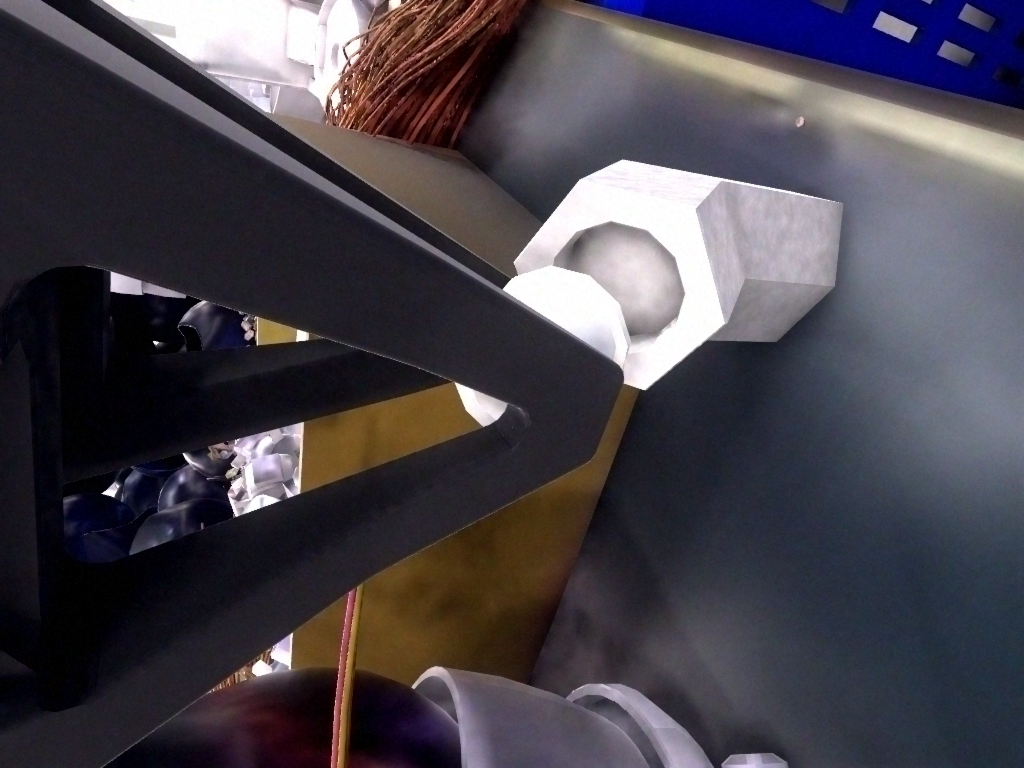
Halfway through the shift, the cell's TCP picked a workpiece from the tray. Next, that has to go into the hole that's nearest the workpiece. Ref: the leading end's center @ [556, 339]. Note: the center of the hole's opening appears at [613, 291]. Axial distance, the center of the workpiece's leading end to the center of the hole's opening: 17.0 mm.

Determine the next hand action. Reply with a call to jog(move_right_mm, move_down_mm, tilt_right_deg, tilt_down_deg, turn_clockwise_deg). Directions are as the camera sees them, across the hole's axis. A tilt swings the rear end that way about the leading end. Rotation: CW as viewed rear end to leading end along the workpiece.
jog(4.2, -3.2, -4, 2, 0)
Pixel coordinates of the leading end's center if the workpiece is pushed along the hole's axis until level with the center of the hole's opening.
[590, 305]
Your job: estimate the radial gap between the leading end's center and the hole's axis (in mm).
5.3 mm
